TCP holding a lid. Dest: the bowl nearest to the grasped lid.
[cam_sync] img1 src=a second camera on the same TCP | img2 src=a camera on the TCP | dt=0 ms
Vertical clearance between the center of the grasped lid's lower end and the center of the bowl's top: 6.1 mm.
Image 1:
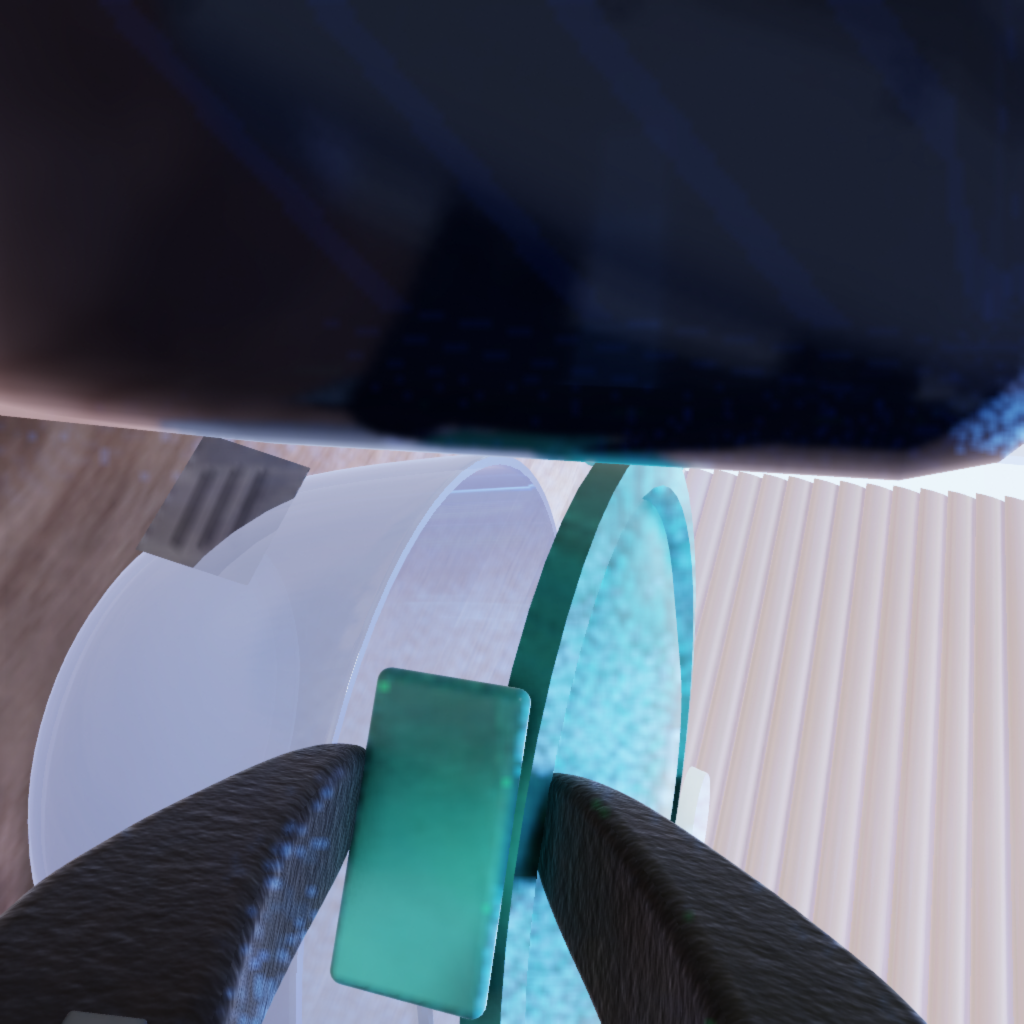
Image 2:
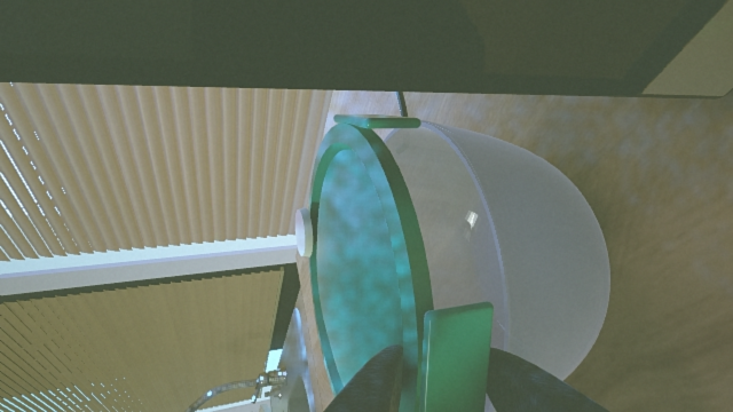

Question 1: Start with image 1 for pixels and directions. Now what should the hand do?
Shift the lid 5 mm down in the image and 6 mm towards the camera. Then push it straight on.
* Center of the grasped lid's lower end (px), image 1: (510, 783)
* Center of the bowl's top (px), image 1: (469, 798)
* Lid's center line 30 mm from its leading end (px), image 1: (655, 811)
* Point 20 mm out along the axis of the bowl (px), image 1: (565, 818)
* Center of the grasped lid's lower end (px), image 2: (393, 278)
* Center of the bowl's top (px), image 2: (411, 274)
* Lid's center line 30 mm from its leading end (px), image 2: (331, 287)
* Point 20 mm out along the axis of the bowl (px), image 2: (370, 279)
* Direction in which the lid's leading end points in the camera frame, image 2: [0.94, -0.07, 0.34]
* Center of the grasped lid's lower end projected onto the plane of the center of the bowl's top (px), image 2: (405, 277)
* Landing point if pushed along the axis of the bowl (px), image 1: (482, 777)
